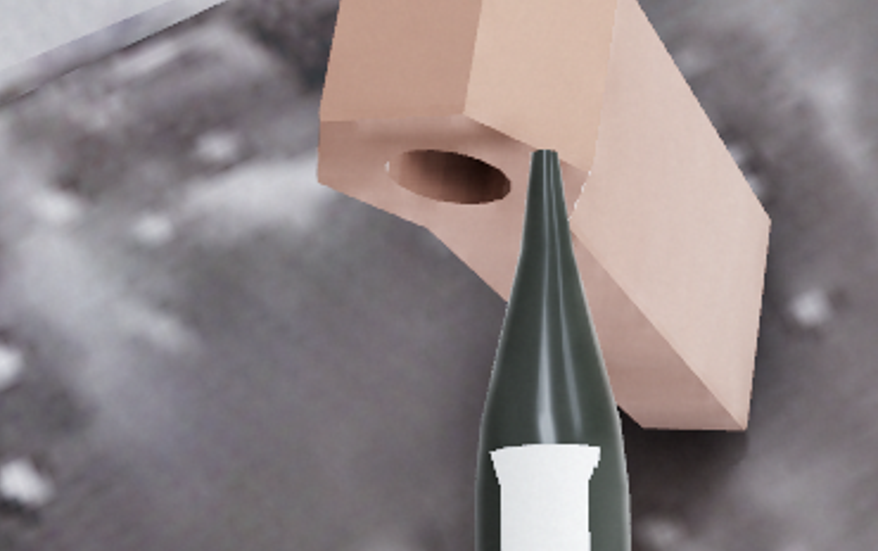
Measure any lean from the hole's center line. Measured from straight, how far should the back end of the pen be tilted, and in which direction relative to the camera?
5°, toward the camera
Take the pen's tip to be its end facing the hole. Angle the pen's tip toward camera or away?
away
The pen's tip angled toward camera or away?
toward
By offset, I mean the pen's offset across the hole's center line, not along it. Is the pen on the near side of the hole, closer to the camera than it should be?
Yes
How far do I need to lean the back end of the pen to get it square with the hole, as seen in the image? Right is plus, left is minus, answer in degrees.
-10°
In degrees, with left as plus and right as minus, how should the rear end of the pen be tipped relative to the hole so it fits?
+10°
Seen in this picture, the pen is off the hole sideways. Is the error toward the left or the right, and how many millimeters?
Toward the right, 6 mm
